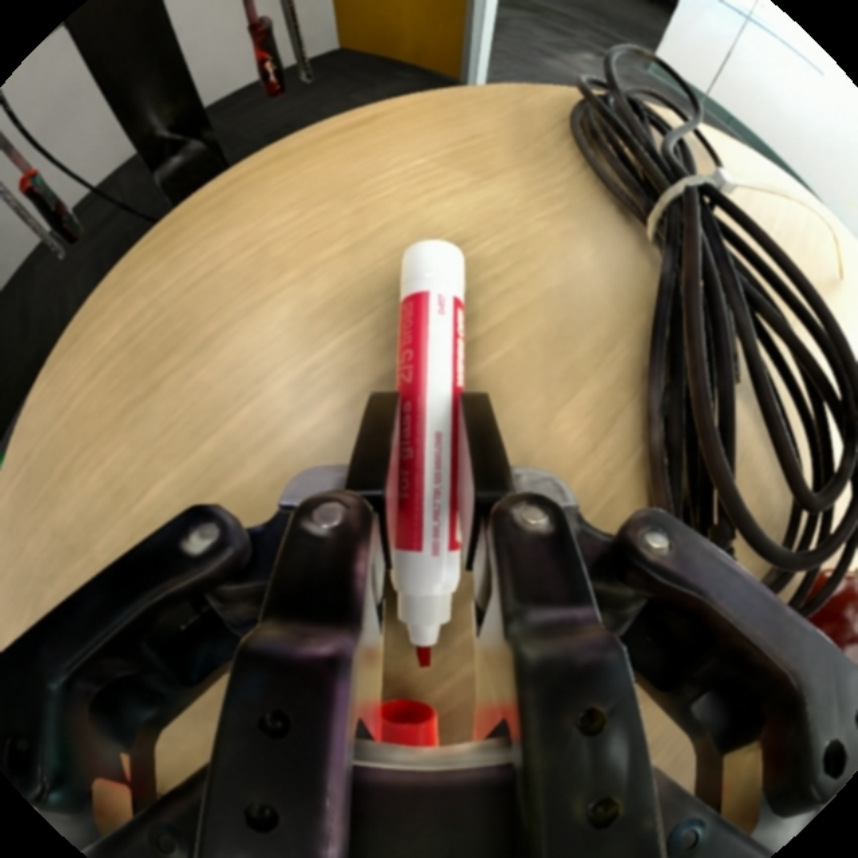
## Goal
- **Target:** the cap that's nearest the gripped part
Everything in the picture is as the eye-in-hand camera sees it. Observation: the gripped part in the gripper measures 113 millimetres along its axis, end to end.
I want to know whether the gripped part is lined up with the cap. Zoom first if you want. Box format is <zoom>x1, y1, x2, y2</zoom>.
<zoom>320, 540, 570, 790</zoom>
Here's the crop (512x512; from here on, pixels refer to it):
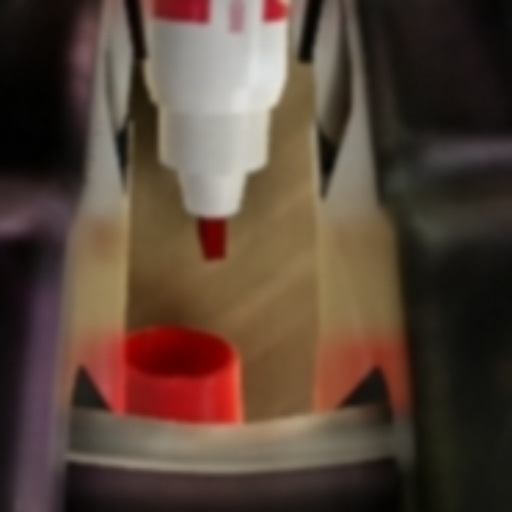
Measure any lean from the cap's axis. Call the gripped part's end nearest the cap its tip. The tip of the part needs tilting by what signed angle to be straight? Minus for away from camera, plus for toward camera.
+3°
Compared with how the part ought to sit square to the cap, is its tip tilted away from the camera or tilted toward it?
Away from the camera
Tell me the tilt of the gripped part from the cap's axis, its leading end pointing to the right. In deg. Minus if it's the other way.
0
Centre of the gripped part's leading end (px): (212, 256)
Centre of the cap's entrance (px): (175, 352)
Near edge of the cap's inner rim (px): (173, 379)
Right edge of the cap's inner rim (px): (231, 353)
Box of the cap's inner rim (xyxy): [120, 329, 231, 379]
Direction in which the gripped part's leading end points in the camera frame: [-0.02, 0.98, -0.20]
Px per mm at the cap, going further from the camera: 3.6
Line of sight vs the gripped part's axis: 66°
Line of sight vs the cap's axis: 61°
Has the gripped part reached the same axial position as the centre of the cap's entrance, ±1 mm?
No
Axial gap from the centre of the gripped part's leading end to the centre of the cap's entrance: 14 mm
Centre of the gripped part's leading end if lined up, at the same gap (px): (177, 260)
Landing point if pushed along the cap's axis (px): (210, 348)
